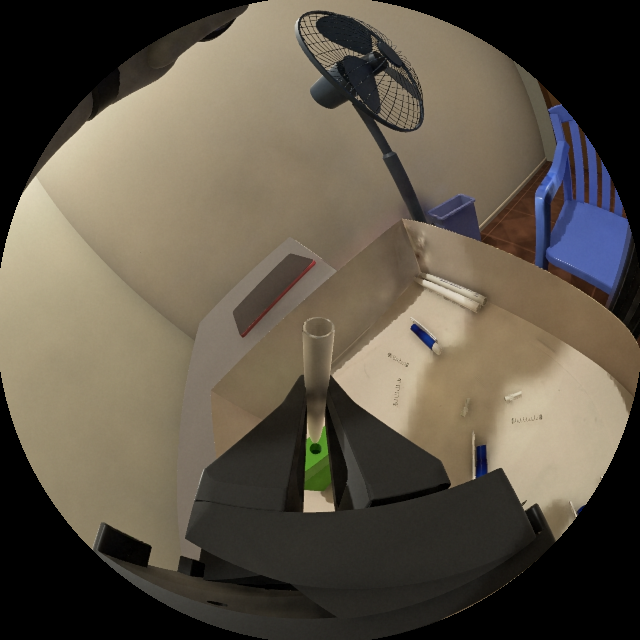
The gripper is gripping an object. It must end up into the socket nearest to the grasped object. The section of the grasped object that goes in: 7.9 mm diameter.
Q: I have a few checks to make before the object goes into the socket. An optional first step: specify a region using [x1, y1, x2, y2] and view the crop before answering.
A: [260, 380, 360, 480]
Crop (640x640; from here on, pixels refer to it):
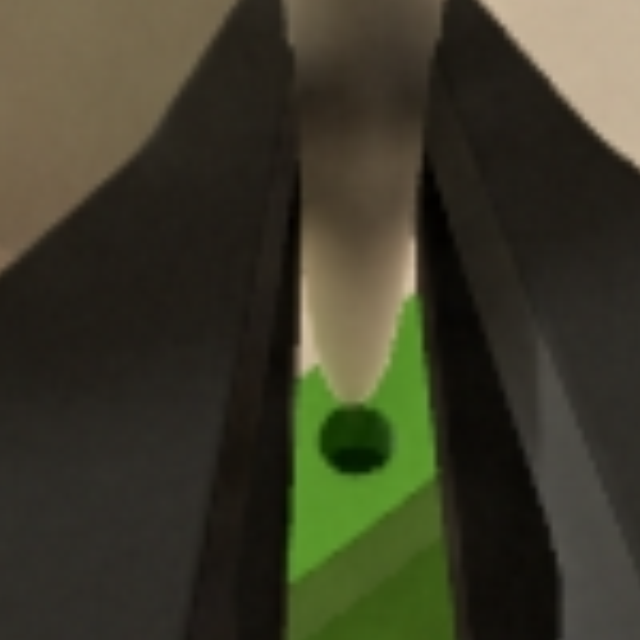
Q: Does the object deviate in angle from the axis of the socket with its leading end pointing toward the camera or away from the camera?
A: away
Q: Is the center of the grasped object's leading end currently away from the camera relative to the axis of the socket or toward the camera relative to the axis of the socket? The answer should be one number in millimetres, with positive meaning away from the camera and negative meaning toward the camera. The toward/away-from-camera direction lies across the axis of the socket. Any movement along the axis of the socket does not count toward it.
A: -2
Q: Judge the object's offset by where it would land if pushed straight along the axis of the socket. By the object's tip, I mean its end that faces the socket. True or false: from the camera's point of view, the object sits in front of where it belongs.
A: True
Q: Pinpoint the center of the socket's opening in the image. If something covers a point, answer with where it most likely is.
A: (356, 440)
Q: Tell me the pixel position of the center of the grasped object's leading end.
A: (351, 386)
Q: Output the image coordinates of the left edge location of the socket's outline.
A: (316, 440)
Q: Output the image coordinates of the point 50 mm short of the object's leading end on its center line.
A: (357, 184)
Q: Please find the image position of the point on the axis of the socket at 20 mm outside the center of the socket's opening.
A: (355, 382)
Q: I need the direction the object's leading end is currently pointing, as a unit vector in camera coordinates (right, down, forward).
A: [-0.03, 0.76, 0.64]
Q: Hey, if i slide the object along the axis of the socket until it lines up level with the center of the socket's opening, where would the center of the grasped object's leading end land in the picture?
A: (353, 453)
